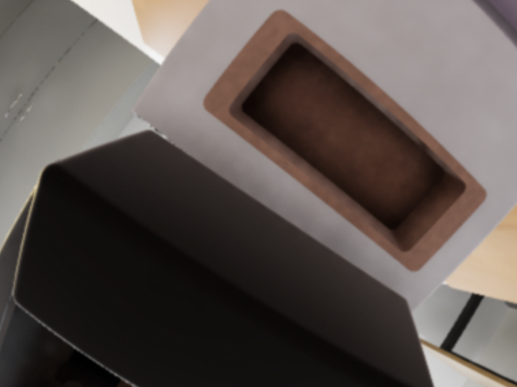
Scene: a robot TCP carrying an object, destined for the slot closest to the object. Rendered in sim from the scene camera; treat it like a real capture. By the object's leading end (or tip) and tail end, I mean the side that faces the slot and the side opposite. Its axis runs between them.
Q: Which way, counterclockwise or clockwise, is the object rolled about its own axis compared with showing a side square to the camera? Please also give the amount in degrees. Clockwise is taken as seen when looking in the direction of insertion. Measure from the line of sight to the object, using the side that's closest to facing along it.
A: 10 degrees clockwise
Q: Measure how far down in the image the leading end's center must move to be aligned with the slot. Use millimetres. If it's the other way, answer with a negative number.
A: -14.2
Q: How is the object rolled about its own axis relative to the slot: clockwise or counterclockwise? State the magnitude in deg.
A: 4 degrees counterclockwise
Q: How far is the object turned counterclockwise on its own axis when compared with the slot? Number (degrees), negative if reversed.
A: 4
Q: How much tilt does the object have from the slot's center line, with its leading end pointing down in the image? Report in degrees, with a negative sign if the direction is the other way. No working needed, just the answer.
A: -1
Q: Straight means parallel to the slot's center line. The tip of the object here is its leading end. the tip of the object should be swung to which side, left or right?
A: left
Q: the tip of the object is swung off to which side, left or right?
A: right
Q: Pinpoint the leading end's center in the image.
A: (250, 262)
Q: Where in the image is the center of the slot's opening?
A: (353, 147)
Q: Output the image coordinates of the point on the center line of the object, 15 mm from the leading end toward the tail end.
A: (229, 314)
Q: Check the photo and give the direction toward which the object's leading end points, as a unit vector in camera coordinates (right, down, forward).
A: [-0.01, -0.40, 0.92]
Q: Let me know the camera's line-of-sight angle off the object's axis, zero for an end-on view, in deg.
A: 28
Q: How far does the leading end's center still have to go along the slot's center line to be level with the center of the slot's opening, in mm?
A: Unclear from nearly end-on: roughly 19 to 30 mm. A side view would settle it.
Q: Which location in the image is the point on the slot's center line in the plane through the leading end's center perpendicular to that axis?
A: (372, 171)
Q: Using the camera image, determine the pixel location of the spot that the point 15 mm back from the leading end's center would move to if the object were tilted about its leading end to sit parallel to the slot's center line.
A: (235, 311)
